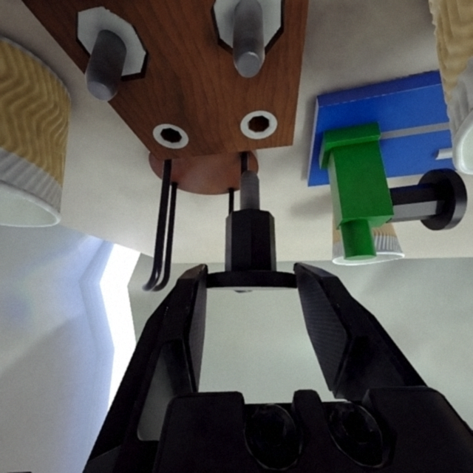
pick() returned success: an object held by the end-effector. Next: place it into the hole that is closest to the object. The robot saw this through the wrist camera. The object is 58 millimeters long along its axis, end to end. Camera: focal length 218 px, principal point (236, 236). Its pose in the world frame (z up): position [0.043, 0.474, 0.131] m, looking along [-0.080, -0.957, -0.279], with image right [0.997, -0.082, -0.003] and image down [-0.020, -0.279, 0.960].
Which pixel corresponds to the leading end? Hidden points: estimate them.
(249, 173)
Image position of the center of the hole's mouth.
(258, 125)
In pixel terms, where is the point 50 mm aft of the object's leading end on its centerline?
(250, 271)
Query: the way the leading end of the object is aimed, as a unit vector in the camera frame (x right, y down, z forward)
[0.01, -0.96, 0.27]
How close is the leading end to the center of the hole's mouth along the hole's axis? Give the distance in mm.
30.2 mm
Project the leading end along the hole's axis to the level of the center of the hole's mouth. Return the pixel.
(248, 126)
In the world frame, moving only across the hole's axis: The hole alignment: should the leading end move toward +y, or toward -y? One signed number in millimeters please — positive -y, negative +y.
0.3
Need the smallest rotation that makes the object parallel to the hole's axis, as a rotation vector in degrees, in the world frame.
[-1, 0, 0]
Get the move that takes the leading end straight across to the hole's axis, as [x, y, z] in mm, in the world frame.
[5.5, -0.3, 0.0]
